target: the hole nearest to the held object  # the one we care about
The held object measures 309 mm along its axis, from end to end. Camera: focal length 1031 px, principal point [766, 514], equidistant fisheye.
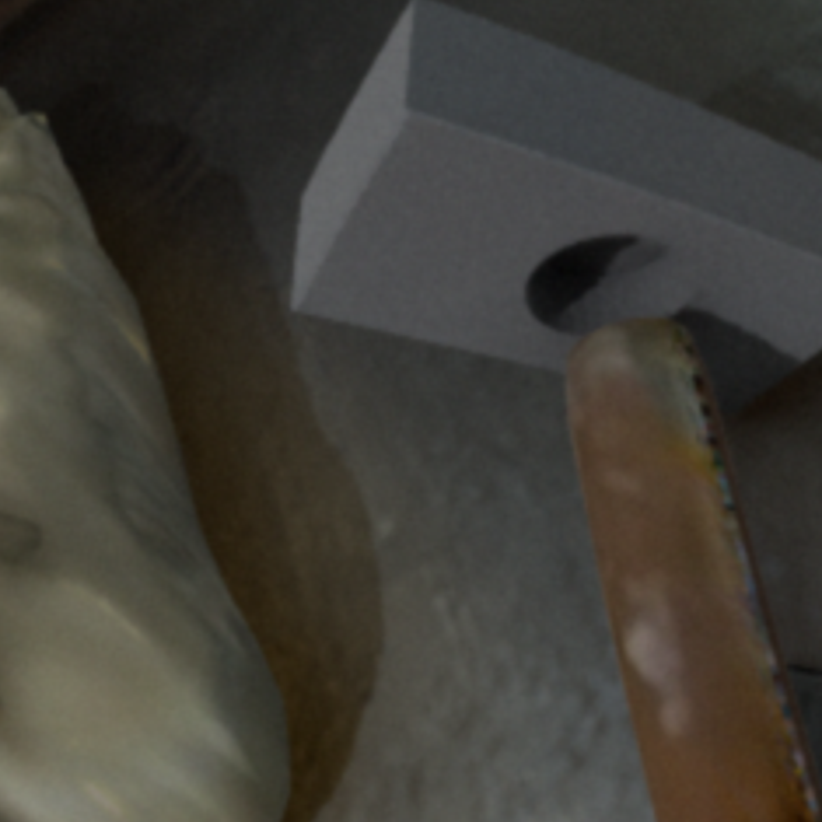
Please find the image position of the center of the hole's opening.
[611, 290]
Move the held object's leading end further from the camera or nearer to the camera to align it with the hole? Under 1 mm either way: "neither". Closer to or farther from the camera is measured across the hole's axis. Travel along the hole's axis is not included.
Nearer
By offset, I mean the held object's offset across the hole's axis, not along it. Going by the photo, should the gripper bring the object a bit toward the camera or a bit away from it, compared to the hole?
A bit toward the camera, 9.3 mm.
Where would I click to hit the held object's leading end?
[627, 346]
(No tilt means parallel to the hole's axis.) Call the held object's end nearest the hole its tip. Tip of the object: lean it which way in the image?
Right
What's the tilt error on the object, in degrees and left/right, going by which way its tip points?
6° left
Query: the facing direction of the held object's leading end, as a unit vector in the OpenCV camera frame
[-0.26, -0.90, 0.34]
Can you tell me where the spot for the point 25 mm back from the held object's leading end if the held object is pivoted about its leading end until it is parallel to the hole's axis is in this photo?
[641, 461]
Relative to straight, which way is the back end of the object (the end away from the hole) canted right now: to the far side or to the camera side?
Far side
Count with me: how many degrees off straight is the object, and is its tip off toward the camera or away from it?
2 degrees, toward the camera.
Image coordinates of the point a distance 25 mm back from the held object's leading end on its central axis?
[655, 461]
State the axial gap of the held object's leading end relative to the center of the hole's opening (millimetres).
6.8
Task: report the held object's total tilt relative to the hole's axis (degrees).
6
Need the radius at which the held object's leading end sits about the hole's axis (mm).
9.5
